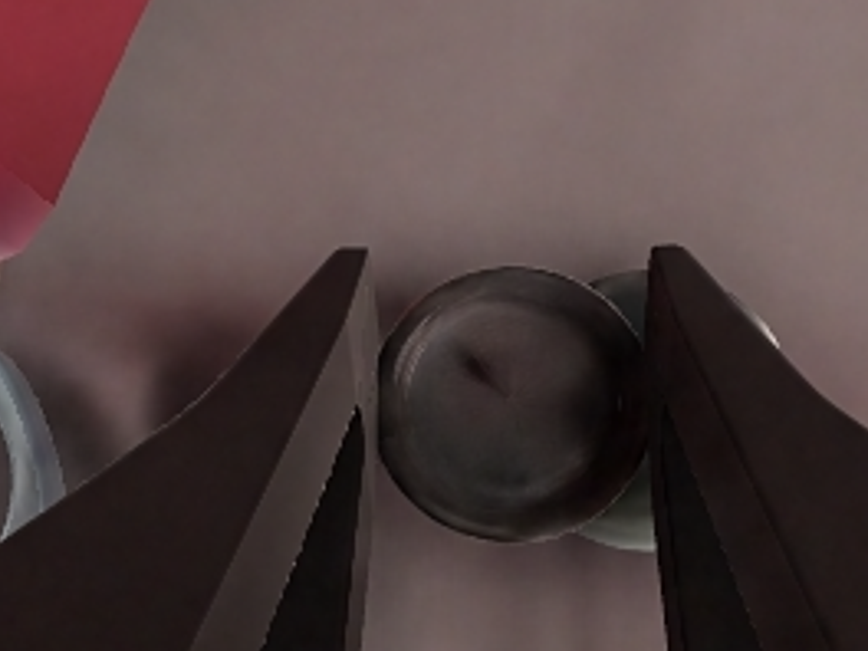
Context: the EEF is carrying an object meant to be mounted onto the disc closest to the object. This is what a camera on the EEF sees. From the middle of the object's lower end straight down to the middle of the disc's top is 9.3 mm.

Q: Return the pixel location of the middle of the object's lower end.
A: (512, 405)
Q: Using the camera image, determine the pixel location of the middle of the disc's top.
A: (649, 405)
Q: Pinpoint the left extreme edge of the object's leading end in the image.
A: (371, 404)
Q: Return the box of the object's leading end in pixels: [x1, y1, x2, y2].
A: [371, 271, 652, 543]
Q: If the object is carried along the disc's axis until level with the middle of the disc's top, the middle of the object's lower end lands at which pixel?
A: (519, 419)
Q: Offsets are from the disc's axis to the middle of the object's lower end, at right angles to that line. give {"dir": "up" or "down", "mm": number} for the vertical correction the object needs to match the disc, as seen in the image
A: {"dir": "up", "mm": 1.0}
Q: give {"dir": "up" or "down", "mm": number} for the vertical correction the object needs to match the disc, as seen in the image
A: {"dir": "up", "mm": 1.0}
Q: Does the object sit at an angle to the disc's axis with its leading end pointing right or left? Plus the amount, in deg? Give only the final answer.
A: left, 4°
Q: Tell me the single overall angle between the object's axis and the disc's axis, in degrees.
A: 4°
